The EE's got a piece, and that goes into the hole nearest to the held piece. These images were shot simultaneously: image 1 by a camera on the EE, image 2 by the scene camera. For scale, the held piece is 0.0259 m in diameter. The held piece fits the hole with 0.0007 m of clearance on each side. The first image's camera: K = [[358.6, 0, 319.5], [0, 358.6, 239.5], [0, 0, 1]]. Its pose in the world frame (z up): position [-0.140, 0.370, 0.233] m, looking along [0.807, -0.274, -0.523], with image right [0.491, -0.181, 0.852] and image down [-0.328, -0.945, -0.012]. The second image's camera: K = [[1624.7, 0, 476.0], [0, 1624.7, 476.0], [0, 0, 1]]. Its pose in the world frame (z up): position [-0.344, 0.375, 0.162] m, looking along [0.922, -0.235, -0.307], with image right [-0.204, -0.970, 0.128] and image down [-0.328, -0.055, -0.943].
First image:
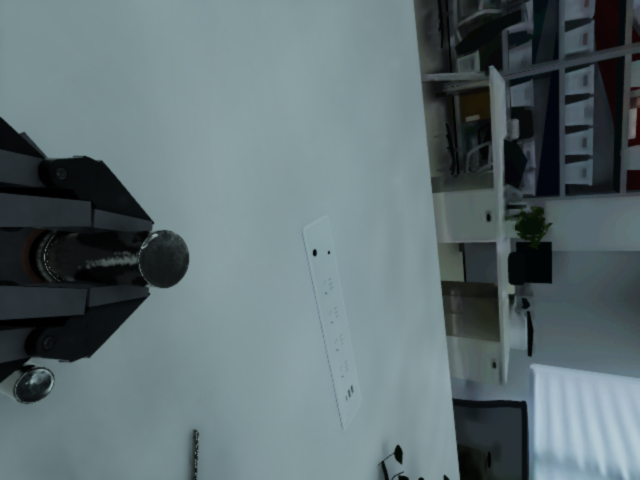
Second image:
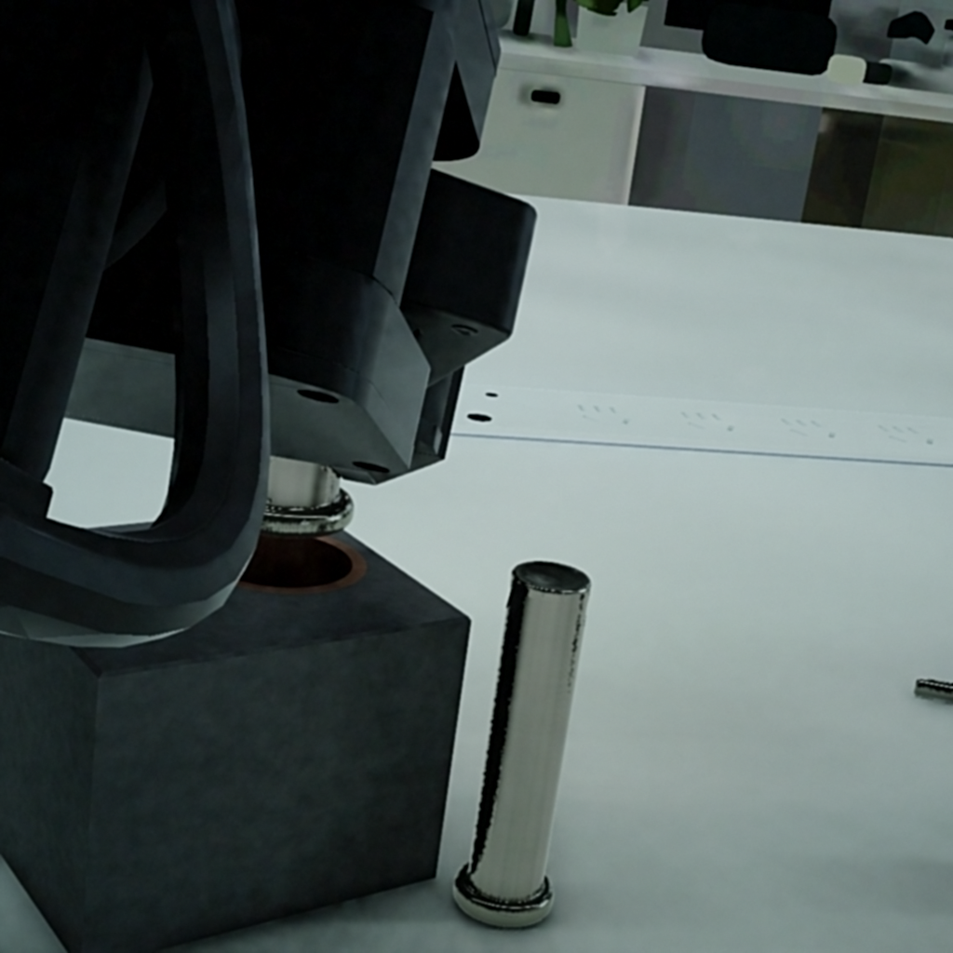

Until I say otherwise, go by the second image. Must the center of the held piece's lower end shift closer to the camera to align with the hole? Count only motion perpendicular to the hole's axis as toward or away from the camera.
No

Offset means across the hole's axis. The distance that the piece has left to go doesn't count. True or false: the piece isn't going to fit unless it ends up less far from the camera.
False

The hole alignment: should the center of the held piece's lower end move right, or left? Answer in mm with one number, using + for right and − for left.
0.2

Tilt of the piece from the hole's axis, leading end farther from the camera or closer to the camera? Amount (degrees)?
0°

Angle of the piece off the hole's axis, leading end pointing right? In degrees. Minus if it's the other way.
0
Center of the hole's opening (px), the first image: [65, 255]
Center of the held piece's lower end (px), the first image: [70, 256]
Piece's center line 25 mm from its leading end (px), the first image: [101, 257]
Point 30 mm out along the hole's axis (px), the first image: [101, 256]
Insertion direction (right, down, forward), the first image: [-0.85, 0.01, 0.52]
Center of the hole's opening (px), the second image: [278, 558]
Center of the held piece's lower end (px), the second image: [281, 515]
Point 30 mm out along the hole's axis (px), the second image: [293, 401]
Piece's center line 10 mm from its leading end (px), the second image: [286, 463]
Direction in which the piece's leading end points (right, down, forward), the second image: [-0.13, 0.95, 0.30]
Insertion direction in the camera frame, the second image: [-0.13, 0.94, 0.31]
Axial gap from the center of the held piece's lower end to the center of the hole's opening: 9.1 mm
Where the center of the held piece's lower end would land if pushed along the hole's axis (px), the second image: [276, 562]
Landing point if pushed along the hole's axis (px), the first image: [60, 256]
